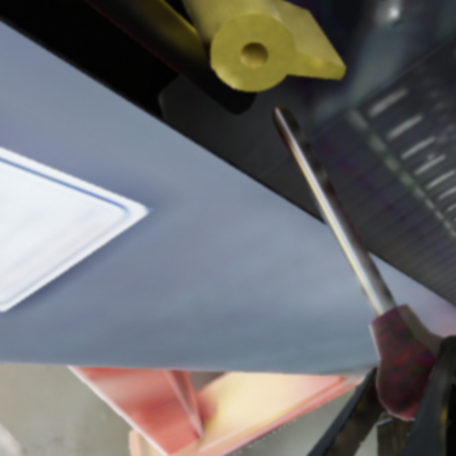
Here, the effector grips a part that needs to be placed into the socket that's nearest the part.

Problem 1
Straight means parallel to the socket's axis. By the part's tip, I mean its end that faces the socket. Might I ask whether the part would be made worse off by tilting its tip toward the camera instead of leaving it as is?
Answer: Yes

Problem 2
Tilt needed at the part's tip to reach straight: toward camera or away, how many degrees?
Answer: Away, 8°

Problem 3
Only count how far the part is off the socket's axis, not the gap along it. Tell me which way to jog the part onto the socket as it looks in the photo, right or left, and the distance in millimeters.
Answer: Right, 2 millimeters

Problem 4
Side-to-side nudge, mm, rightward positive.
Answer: 2 mm

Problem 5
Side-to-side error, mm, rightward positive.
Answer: -2 mm
